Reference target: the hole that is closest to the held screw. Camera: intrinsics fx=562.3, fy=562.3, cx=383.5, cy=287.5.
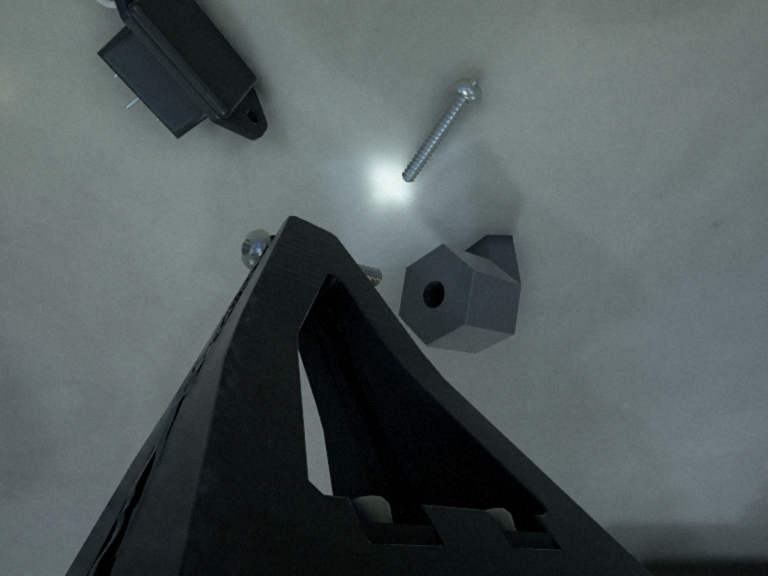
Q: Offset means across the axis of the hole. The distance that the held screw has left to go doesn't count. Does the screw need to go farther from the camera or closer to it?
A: Farther from the camera, by 8 mm.
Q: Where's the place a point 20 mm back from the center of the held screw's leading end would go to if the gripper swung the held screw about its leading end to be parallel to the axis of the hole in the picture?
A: [306, 260]
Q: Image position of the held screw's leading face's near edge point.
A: [384, 279]
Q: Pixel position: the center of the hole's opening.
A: [433, 294]
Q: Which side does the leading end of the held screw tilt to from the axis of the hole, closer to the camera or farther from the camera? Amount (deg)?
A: 0°
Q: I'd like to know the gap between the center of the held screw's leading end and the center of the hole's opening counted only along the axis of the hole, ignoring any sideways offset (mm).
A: 28
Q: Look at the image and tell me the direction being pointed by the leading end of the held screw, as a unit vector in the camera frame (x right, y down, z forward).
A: [0.71, 0.15, 0.68]
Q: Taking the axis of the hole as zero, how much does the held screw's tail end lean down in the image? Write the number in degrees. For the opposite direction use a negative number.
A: 1
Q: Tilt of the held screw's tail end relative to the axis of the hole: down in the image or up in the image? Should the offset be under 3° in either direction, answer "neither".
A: neither
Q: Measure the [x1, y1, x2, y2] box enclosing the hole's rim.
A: [423, 280, 444, 308]
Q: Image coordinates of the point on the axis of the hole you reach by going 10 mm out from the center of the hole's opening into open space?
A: [408, 288]
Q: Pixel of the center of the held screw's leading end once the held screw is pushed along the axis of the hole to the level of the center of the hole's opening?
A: [456, 297]
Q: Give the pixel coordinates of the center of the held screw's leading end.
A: [378, 278]
